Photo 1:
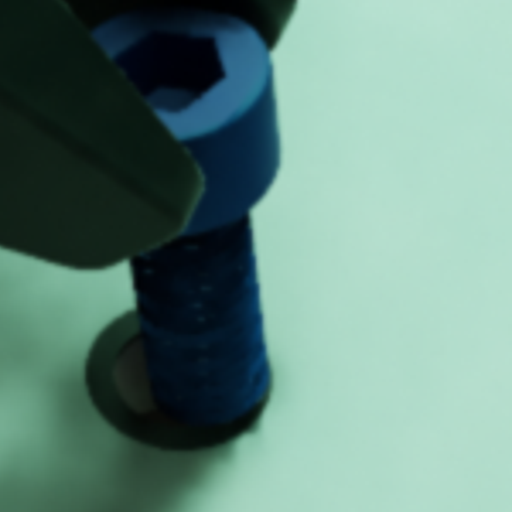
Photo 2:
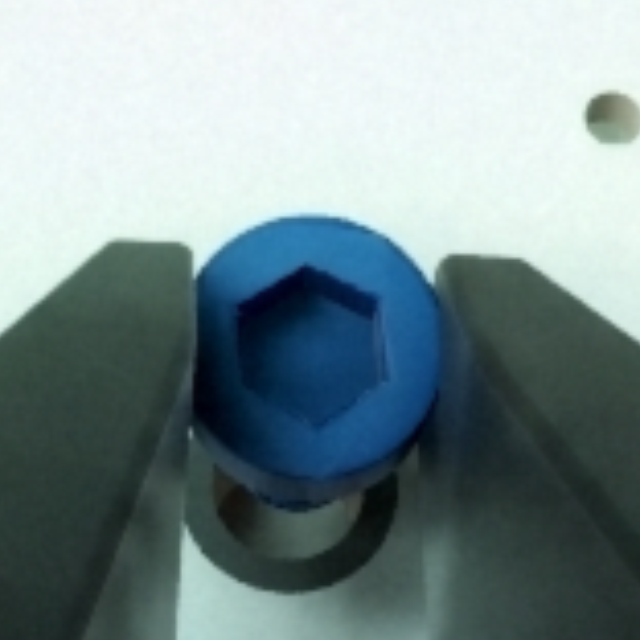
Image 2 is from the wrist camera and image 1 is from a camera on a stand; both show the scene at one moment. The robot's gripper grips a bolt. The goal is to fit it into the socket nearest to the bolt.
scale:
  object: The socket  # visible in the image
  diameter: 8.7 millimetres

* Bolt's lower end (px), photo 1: (209, 383)
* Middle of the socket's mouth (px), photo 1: (178, 374)
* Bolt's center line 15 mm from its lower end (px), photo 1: (187, 226)
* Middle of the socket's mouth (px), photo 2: (287, 485)
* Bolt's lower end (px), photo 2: (297, 441)
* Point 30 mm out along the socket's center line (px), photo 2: (309, 278)
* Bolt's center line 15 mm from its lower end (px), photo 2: (304, 395)
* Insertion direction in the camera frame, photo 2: [0.00, 0.44, 0.90]
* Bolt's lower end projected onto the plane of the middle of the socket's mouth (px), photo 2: (297, 446)
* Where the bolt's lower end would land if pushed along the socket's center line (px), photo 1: (208, 391)
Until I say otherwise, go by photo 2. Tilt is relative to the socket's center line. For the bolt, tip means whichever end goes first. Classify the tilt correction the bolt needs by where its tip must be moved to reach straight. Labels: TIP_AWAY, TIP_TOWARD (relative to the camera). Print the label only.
TIP_TOWARD
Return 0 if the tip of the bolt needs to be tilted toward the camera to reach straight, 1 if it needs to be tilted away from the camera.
0
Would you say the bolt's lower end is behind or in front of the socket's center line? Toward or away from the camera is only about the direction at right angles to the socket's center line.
Behind
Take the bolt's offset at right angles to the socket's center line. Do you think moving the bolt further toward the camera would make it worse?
No
